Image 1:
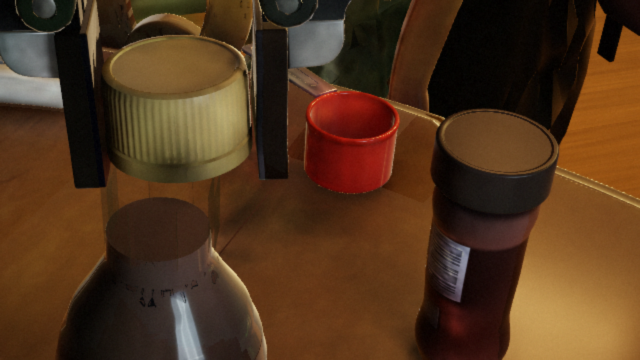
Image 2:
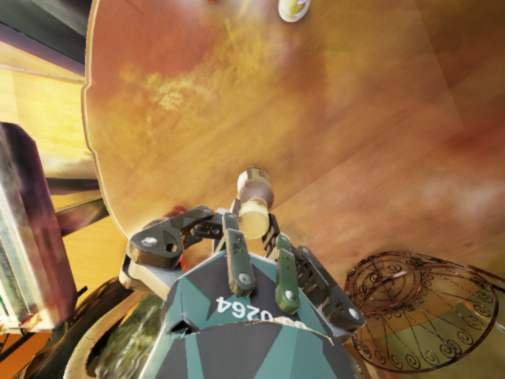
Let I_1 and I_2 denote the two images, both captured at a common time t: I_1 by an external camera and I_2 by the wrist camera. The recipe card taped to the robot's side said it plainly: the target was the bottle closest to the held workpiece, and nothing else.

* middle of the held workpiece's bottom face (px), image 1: (180, 144)
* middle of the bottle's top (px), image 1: (160, 179)
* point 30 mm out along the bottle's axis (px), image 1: (157, 65)
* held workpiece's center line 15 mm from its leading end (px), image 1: (176, 85)
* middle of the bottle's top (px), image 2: (256, 212)
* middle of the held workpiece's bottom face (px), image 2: (252, 215)
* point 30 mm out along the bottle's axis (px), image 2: (257, 224)
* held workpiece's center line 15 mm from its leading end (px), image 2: (252, 222)
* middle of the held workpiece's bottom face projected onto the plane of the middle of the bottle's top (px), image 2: (252, 212)
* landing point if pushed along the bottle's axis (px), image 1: (180, 174)
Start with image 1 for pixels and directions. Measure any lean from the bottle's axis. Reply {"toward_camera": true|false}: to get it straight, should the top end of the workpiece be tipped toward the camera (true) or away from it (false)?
{"toward_camera": true}
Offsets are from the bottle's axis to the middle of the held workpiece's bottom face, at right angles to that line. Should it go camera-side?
Yes.
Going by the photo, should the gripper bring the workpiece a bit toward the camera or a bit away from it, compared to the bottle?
A bit toward the camera, 1.7 mm.
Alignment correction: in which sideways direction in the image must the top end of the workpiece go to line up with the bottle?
Right
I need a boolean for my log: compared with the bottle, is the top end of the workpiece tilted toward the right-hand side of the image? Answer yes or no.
no
